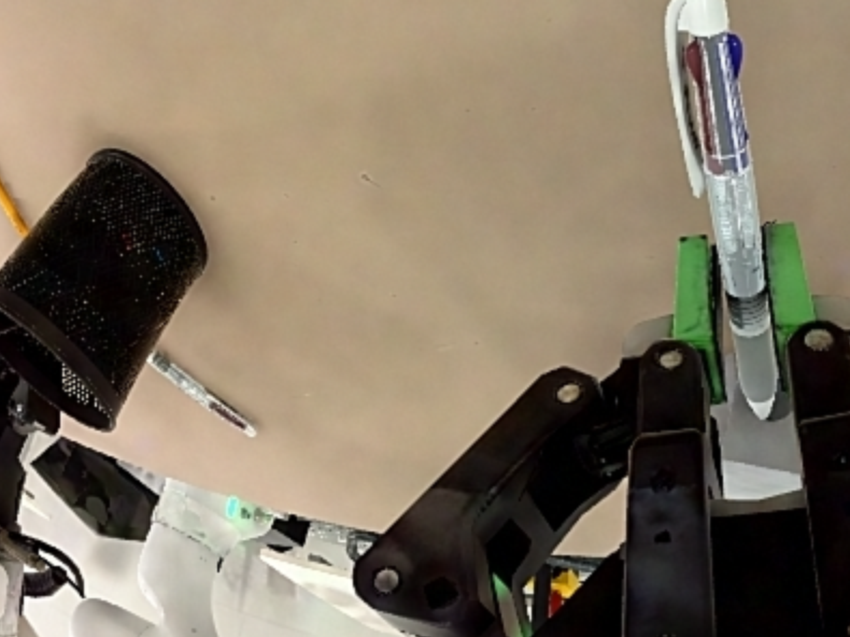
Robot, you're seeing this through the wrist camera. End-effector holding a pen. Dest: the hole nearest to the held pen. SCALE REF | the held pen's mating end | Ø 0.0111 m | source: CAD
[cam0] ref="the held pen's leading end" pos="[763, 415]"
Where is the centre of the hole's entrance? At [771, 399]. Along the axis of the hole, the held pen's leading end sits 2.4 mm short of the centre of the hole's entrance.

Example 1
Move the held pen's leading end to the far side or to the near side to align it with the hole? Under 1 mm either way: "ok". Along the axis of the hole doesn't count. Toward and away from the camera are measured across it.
far side
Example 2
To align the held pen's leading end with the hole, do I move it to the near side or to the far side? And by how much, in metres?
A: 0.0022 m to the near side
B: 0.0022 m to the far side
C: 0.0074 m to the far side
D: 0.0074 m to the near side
C
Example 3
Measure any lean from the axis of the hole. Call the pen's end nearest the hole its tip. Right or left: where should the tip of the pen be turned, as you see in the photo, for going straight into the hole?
left
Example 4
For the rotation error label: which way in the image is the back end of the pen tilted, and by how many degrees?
Left, 13.0°
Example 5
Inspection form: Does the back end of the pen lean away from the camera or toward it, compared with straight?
The back end leans 7.7° away from the camera.
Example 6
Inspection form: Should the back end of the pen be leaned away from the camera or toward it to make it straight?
The back end should be leaned 7.7° toward the camera.
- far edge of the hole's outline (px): [778, 378]
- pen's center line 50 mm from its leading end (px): [750, 322]
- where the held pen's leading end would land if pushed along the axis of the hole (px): [762, 417]
